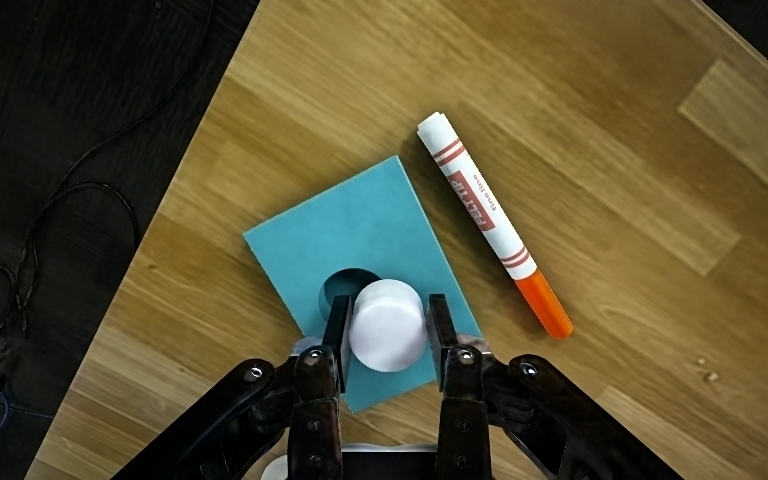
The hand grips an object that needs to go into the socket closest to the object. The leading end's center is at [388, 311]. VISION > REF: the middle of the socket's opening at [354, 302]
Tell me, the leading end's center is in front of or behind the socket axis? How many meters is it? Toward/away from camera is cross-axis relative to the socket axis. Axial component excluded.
0.0023 m behind
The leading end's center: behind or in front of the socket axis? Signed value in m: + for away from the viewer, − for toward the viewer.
0.0023
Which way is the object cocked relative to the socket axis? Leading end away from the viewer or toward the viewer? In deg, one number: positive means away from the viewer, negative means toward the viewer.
0
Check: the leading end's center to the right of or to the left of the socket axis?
right
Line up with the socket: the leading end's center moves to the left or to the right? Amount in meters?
0.0170 m left
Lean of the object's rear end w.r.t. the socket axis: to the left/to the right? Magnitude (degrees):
0°
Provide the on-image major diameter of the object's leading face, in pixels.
69
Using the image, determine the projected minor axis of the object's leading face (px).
63
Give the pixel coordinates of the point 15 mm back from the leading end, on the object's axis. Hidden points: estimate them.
[388, 326]
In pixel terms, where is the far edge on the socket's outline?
[351, 335]
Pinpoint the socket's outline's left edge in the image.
[318, 299]
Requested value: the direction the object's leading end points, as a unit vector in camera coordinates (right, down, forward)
[0.02, -0.25, 0.97]
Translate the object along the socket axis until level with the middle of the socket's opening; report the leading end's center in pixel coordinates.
[388, 310]
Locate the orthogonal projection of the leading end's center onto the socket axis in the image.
[354, 303]
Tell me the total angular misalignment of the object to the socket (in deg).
1
